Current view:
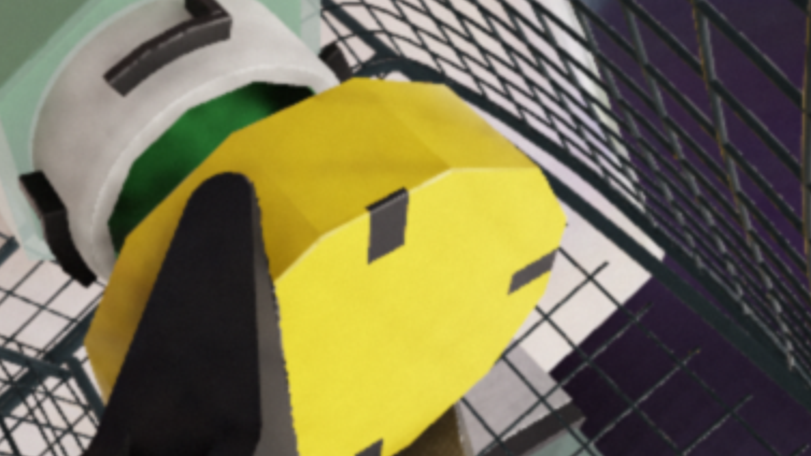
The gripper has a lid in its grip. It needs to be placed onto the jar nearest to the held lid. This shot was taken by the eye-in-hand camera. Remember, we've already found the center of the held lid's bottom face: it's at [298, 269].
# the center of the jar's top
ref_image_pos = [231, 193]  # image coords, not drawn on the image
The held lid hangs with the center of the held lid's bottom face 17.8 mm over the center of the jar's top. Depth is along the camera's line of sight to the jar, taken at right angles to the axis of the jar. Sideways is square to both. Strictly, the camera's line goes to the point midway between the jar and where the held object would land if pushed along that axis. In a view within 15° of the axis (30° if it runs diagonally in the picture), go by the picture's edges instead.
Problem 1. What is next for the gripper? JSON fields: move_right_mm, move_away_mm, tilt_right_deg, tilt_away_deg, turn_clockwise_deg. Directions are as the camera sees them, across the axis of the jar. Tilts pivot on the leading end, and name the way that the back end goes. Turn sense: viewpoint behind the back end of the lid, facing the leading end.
{"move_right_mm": -0.5, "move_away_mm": 0.8, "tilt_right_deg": 0, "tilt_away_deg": 0, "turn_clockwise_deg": 0}
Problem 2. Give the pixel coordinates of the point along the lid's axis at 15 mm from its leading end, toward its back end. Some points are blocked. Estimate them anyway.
[362, 346]
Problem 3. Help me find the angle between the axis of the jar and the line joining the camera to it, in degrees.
53°
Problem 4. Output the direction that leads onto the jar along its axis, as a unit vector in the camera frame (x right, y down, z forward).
[-0.54, -0.64, 0.54]
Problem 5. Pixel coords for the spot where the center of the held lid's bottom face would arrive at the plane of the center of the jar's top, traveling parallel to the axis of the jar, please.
[232, 189]
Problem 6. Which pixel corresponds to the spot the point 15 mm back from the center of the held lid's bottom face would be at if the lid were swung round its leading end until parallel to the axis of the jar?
[362, 347]
